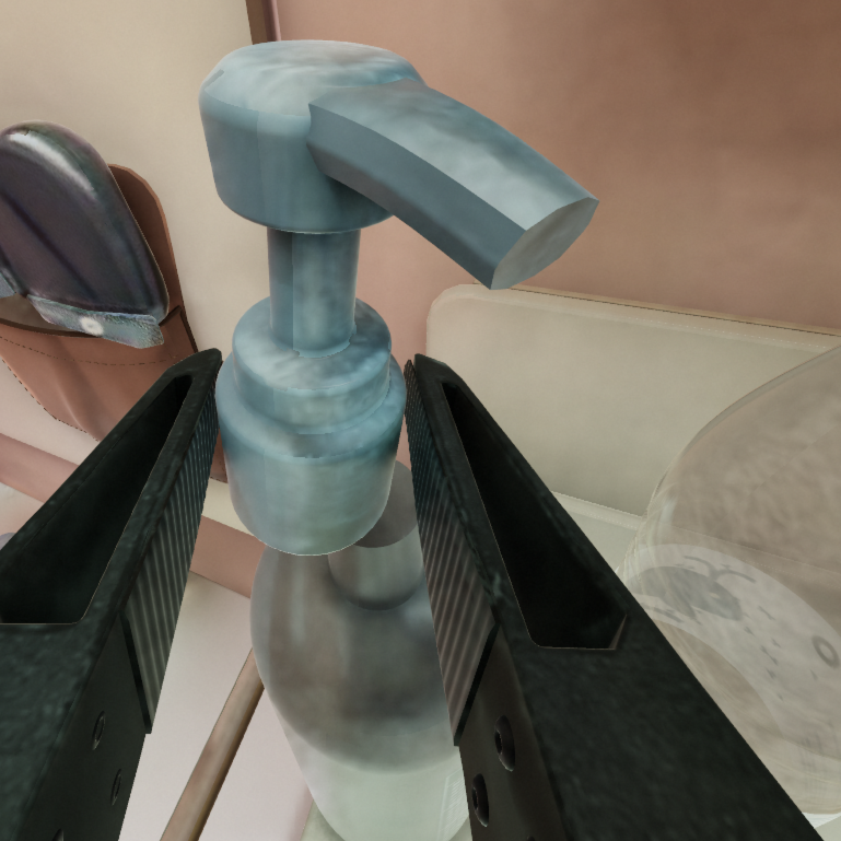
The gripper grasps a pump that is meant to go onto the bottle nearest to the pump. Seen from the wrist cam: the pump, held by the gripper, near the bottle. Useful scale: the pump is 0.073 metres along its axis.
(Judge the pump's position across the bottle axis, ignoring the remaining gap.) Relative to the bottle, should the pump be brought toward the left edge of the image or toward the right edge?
It should be brought toward the right edge.
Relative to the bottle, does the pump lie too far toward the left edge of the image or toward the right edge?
It lies too far toward the left edge.
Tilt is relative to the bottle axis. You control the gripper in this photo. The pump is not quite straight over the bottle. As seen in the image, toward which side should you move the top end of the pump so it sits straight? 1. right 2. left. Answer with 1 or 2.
2
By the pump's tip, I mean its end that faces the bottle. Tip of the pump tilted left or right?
Left
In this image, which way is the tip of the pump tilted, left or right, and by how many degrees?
Left, 7 degrees
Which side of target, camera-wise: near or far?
Near.
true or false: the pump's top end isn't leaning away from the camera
true
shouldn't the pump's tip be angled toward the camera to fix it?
yes
